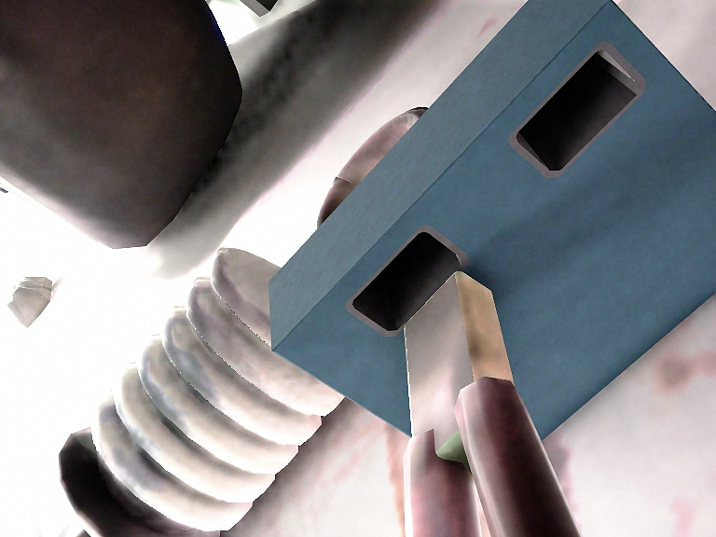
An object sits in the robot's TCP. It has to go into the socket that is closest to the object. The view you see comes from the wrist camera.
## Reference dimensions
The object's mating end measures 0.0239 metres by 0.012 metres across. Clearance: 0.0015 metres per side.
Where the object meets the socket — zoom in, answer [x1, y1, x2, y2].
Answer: [180, 127, 590, 537]
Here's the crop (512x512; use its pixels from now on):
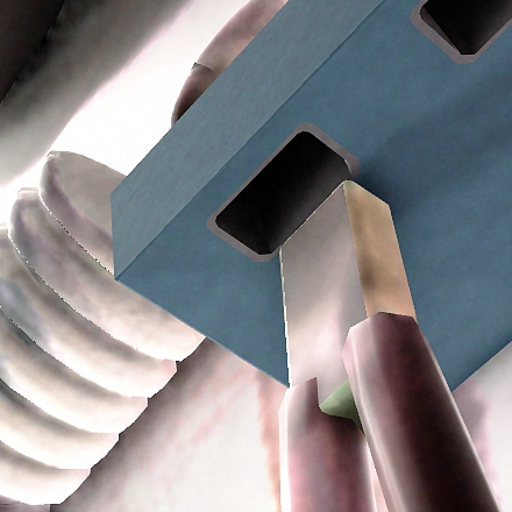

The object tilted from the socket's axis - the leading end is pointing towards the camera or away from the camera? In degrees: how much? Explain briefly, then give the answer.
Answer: If it were straight, the object would be seen about 35° from end-on
It's seen about 32° from end-on
Its back end leans 35 - 32 = 3° towards the camera, so its leading end points away from the camera
Final answer: 3 degrees away

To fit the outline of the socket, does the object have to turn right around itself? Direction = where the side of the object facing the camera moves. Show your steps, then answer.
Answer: Across its leading end, its midline runs from [299, 262] to [363, 191]
Matched to the socket, that would run from [295, 260] to [366, 193]
So it's rolled about 5° left
Final answer: yes

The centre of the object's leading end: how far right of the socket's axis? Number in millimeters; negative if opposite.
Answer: 6.7

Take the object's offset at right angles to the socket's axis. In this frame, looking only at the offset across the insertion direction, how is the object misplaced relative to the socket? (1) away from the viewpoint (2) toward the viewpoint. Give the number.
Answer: 1

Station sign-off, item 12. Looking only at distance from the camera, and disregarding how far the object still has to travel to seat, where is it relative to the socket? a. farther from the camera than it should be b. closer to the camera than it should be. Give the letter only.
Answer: a

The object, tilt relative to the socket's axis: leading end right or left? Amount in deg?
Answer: 3 degrees right

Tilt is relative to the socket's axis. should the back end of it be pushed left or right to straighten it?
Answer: right
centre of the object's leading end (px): [330, 227]
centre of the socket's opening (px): [283, 195]
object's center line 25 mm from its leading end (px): [349, 299]
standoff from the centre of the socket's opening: 2.7 mm
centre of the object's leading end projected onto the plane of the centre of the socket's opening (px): [328, 220]
